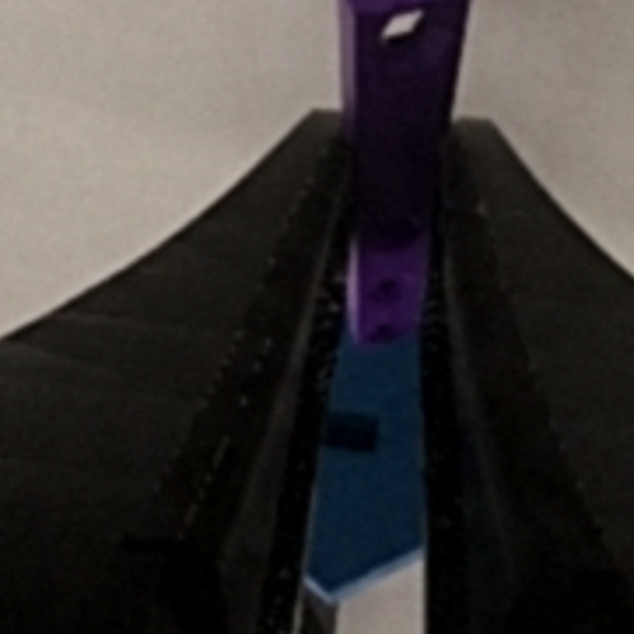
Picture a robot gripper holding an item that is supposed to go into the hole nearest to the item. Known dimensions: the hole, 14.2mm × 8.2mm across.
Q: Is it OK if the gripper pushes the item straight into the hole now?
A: Not yet. Turn the item 24 degrees clockwise, as seen from its back end. Shift the item 8.5 mm left and 8.9 mm toward the camera. Then slide it straight in.

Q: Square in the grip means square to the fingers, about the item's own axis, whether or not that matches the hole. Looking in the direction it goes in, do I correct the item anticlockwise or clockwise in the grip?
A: clockwise

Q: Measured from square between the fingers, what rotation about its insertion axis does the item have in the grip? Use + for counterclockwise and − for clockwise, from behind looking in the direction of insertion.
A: 22°

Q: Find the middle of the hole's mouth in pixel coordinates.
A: [346, 430]

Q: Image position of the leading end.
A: [382, 329]

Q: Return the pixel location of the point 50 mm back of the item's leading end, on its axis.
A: [391, 186]

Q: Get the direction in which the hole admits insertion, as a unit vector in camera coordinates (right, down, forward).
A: [0.03, 0.63, 0.78]

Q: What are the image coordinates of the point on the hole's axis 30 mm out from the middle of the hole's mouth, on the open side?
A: [340, 383]

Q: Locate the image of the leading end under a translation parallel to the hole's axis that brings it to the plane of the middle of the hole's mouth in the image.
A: [381, 389]

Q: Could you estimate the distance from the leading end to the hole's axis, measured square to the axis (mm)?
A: 12.3 mm
